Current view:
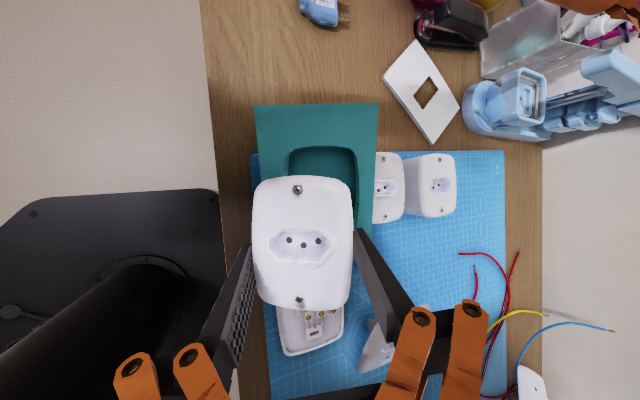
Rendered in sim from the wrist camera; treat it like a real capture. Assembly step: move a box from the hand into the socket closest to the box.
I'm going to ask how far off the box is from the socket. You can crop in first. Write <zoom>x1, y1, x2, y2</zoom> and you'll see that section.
<zoom>160, 60, 430, 330</zoom>
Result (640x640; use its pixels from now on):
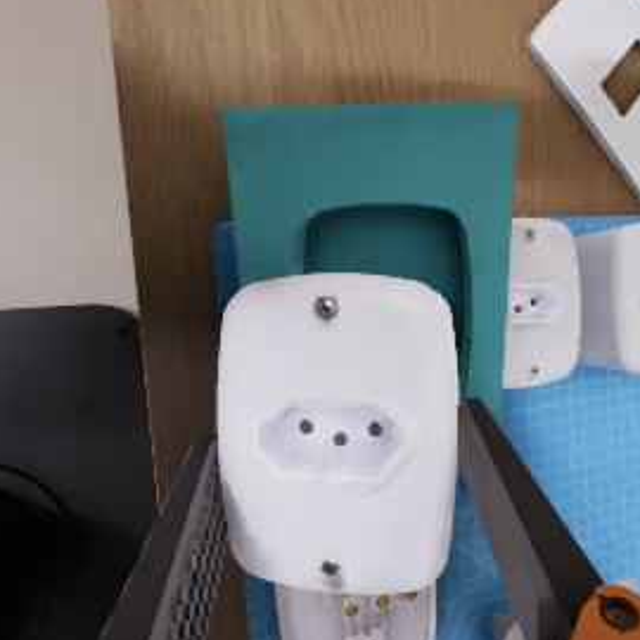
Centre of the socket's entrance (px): (382, 323)
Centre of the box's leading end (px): (367, 401)
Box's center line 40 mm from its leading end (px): (336, 432)
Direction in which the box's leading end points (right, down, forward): [0.18, -0.07, 0.98]
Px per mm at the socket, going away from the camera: 2.8
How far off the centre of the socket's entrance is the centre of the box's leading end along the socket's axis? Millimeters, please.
Hard to tell at this size: probably 6 to 25 mm. A closer look would settle it.
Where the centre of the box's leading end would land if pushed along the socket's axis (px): (370, 384)
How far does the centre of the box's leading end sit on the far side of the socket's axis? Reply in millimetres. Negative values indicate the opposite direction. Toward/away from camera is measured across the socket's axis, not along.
23.2
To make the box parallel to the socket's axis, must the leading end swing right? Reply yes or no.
No
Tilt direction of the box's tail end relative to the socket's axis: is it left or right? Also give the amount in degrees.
Left, 10°
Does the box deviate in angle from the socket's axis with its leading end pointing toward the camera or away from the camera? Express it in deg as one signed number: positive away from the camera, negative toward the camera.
12
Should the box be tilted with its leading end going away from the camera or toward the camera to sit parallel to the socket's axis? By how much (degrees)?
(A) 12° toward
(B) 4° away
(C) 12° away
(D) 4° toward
A
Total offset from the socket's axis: 23.3 mm
